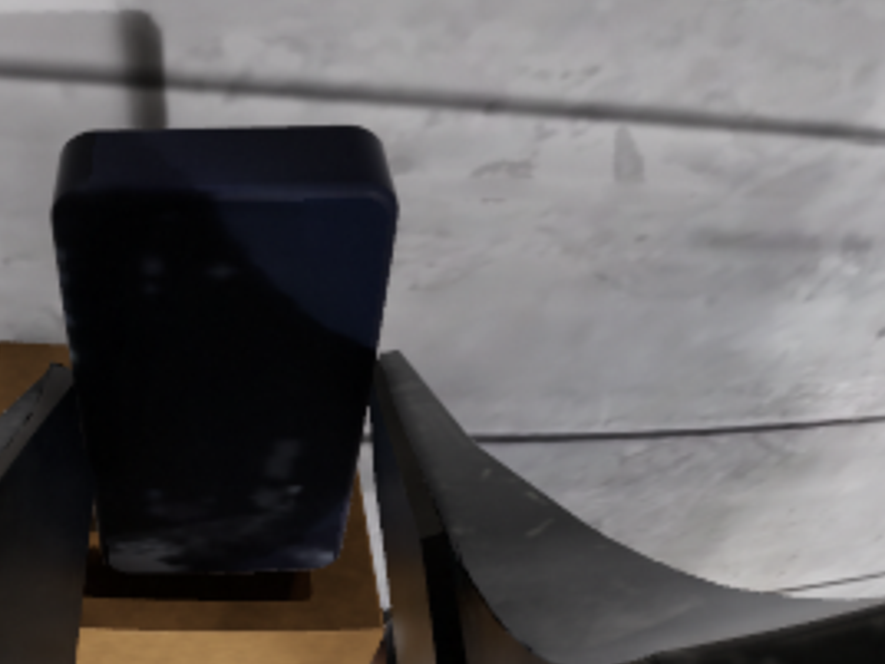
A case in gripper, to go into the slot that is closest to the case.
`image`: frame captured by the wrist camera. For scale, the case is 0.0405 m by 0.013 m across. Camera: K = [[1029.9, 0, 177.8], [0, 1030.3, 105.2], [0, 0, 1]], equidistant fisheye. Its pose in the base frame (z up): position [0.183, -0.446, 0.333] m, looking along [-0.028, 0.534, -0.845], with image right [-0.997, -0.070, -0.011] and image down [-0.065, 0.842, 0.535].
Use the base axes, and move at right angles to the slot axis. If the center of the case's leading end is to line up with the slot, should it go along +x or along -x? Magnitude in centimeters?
0.43 cm +x

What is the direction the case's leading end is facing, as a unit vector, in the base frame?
[-0.09, 0.99, -0.05]

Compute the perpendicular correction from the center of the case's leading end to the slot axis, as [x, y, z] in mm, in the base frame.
[4.3, 0.0, 2.4]

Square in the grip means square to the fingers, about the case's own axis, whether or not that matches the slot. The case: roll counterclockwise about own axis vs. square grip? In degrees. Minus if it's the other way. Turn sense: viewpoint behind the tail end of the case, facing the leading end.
2

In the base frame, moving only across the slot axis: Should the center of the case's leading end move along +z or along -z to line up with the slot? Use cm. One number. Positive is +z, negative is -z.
0.24

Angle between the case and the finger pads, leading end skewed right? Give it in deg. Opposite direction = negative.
-5

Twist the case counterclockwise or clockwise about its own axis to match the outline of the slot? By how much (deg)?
1 degree counterclockwise

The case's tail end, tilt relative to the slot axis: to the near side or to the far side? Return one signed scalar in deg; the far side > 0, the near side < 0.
-4

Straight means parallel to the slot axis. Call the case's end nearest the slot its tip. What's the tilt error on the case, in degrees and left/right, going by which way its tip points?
5° right

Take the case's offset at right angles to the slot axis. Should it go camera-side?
Yes.
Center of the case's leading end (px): (220, 544)
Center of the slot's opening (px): (193, 567)
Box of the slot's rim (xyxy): [74, 532, 313, 600]
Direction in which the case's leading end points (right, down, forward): [0.02, 0.82, 0.58]
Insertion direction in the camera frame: [-0.07, 0.84, 0.53]
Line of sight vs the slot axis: 32 degrees
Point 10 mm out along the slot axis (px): (198, 537)
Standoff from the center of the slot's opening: 0.46 cm
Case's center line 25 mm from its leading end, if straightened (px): (236, 458)
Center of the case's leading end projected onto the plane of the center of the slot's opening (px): (218, 557)
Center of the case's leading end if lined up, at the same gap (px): (196, 554)
